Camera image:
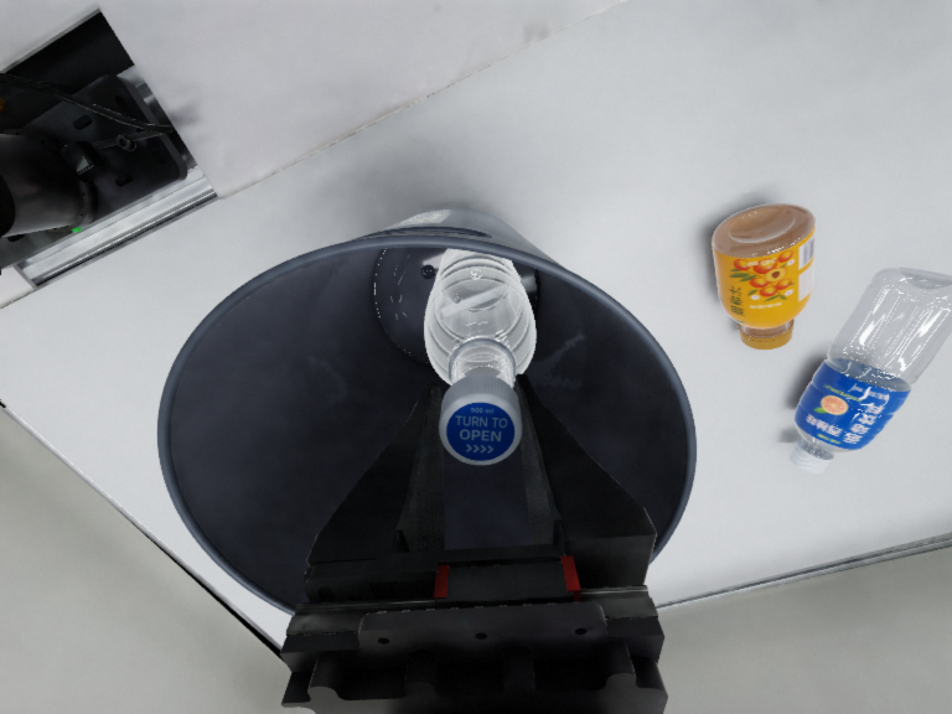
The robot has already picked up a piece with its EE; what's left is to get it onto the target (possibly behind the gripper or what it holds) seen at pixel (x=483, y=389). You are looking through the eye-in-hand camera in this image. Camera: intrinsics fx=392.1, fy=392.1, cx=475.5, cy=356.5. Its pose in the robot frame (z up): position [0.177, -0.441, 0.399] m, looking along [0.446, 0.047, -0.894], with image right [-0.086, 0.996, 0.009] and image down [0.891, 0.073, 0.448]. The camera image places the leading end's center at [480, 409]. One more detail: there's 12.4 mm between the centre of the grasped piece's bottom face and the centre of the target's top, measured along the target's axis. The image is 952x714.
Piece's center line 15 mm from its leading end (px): [480, 430]
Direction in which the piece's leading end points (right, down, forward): [0.02, -0.37, 0.93]
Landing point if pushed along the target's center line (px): [480, 393]
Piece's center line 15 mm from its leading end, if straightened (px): [481, 433]
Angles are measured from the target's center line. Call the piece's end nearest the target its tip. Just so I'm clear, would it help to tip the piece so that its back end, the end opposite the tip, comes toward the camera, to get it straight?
No
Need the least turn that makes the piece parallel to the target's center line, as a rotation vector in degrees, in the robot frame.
[-2, 5, 0]
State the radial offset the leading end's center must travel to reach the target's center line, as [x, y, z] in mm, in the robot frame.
[-1.6, 1.2, 0.0]
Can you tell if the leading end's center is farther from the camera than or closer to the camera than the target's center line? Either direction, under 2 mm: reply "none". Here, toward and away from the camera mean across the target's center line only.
none
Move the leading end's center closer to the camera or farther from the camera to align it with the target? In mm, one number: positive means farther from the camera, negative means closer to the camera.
-1.5
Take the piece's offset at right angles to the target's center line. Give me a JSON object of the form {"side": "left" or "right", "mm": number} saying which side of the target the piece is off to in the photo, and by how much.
{"side": "left", "mm": 1.4}
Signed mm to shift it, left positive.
-1.4 mm
